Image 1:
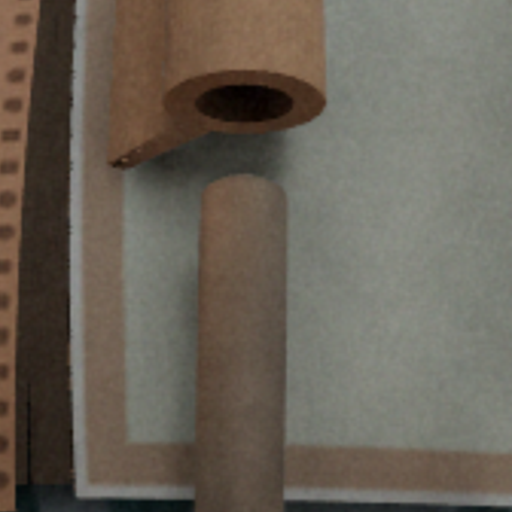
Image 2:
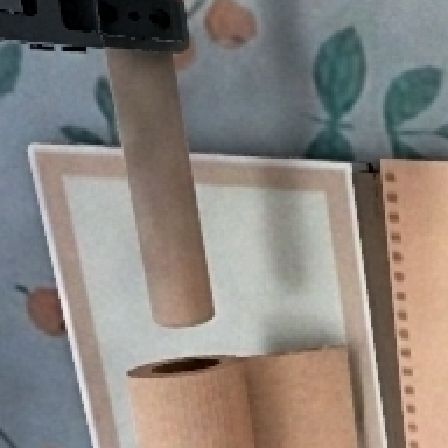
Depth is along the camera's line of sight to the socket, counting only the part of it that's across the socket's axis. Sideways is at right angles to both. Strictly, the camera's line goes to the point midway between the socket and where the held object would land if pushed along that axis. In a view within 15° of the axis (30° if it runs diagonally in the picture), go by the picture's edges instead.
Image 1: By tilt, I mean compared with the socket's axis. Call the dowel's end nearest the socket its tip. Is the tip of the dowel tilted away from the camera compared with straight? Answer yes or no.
yes
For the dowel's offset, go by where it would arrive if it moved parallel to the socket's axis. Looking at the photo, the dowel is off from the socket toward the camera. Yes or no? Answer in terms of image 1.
No
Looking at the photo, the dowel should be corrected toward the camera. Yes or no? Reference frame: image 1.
Yes
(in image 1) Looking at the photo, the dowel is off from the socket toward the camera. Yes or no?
No
